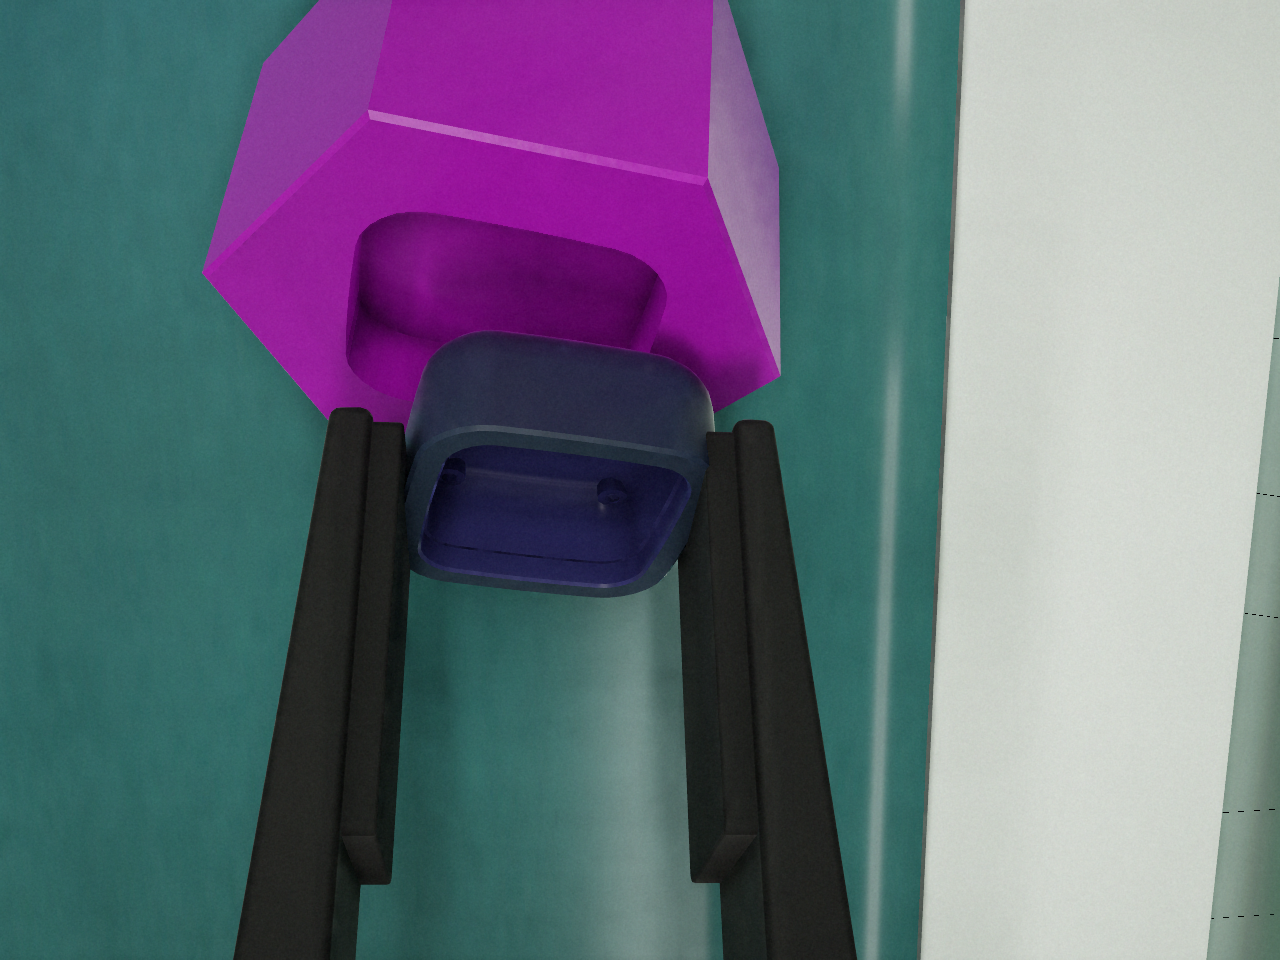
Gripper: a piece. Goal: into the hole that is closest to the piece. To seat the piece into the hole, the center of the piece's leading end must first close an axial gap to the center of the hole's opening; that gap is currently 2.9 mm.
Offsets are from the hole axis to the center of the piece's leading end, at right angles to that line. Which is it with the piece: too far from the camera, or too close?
Too far from the camera, 8 mm.
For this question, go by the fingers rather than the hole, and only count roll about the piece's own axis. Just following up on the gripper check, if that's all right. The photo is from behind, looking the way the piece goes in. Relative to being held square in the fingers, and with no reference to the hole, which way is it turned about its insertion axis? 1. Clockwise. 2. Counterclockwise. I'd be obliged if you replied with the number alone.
1
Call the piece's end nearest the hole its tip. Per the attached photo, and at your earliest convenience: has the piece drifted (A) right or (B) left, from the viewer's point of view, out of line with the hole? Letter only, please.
A
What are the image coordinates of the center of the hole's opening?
(500, 330)
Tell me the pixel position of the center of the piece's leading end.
(551, 404)
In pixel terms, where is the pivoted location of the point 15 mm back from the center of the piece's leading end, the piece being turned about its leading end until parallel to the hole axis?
(539, 520)
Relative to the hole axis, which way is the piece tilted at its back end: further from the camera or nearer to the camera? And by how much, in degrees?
Nearer, 1.1°
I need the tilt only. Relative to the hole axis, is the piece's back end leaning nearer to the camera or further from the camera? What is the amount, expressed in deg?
Nearer, 1.1°
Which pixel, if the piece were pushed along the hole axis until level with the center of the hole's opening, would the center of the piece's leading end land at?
(553, 383)
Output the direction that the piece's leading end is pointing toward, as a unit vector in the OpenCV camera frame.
[-0.03, -0.84, 0.54]
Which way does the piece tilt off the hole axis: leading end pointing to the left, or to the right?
Left
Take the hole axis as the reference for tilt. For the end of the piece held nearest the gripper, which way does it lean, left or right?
right
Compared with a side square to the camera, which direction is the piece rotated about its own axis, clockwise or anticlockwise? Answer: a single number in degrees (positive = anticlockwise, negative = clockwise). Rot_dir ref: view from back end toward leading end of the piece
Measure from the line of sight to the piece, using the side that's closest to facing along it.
-12.0
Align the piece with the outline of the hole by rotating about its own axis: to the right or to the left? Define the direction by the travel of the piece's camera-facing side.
Left
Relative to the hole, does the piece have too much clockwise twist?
Yes.
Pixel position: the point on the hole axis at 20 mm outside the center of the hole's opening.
(479, 488)
